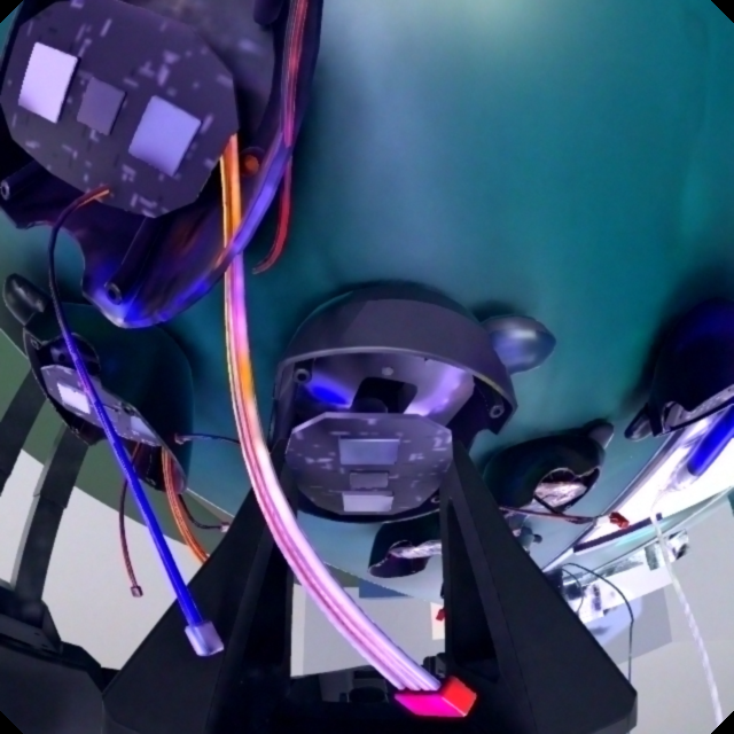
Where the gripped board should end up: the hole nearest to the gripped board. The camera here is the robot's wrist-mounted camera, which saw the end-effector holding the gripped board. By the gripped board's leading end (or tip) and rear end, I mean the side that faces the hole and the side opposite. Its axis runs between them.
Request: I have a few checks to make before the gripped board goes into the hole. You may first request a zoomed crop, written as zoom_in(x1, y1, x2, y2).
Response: zoom_in(210, 290, 460, 540)
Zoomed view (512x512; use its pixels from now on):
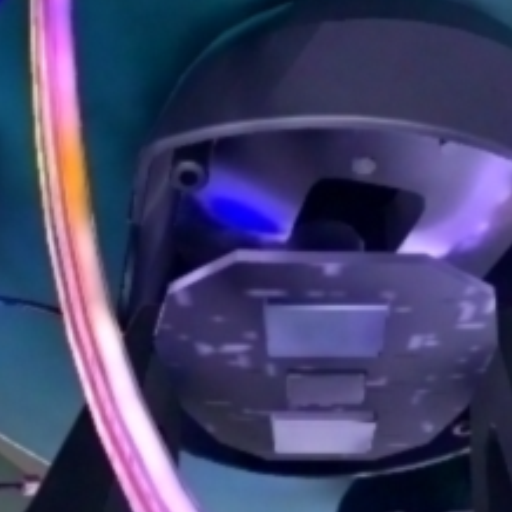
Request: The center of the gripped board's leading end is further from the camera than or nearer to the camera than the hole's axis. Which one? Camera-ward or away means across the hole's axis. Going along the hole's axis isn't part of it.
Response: nearer
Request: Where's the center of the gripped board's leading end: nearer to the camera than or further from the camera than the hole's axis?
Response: nearer
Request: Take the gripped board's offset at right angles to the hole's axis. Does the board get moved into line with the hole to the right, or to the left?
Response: right
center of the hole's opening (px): (356, 220)
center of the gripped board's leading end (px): (324, 238)
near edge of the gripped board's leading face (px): (322, 215)
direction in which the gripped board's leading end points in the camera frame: [-0.01, -0.75, 0.66]
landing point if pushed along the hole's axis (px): (323, 174)
